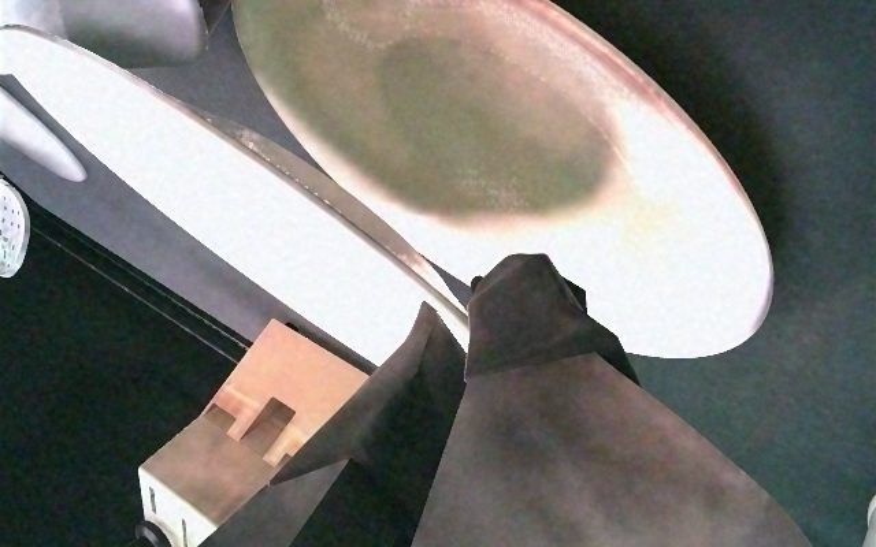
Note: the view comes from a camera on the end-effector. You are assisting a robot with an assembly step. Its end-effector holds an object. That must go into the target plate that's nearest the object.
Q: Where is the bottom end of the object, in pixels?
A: (323, 220)
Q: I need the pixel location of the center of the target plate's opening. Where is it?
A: (475, 183)
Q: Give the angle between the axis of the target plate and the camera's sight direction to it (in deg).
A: 66.4
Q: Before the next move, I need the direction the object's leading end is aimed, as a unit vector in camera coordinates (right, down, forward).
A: [0.56, -0.80, 0.23]
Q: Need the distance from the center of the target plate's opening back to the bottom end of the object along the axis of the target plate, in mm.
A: 20.5
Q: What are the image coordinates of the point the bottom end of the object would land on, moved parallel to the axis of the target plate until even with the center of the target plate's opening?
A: (397, 123)
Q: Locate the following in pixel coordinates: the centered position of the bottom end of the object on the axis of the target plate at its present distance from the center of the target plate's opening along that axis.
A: (405, 282)
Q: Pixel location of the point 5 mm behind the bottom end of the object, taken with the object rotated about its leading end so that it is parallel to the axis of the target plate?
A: (303, 245)
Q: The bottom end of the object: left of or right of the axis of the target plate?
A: Left
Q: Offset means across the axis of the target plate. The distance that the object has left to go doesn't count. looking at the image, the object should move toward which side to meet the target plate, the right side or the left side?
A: the right side
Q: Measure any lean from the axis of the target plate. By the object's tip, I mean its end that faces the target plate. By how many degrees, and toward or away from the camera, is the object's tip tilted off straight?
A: 3.9 degrees, toward the camera.
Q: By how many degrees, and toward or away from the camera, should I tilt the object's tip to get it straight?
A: 3.9 degrees, away from the camera.
